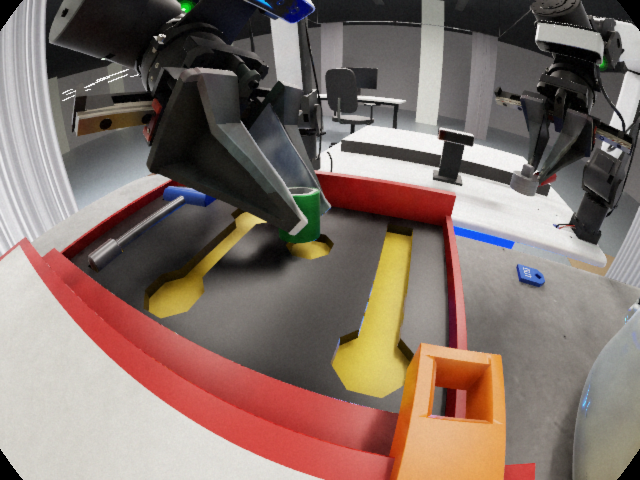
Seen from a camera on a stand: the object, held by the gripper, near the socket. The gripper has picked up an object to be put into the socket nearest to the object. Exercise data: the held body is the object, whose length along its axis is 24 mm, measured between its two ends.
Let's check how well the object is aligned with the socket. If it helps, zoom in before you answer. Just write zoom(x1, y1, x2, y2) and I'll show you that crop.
zoom(250, 170, 370, 290)
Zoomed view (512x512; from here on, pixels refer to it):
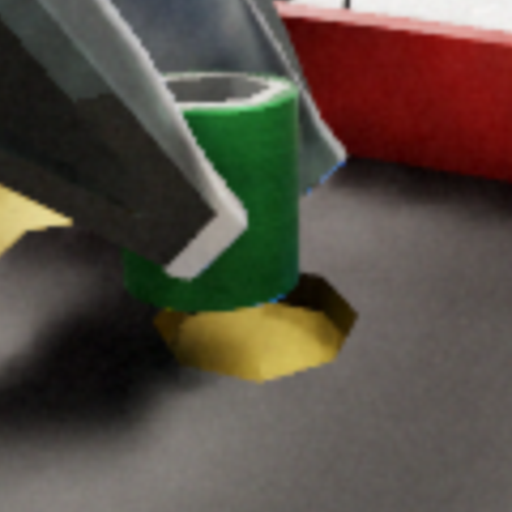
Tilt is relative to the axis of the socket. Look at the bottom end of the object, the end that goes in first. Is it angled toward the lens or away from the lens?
toward
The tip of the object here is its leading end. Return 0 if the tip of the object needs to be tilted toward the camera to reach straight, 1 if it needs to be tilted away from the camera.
1
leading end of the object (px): (211, 278)
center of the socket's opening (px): (256, 318)
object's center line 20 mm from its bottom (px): (206, 122)
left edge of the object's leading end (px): (123, 280)
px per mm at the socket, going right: 7.9
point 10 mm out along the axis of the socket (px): (254, 250)
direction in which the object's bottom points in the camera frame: [0.00, 0.92, 0.40]
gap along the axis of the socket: 5.7 mm
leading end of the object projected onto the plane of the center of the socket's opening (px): (213, 315)
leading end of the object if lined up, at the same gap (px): (255, 280)
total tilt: 10.9 degrees
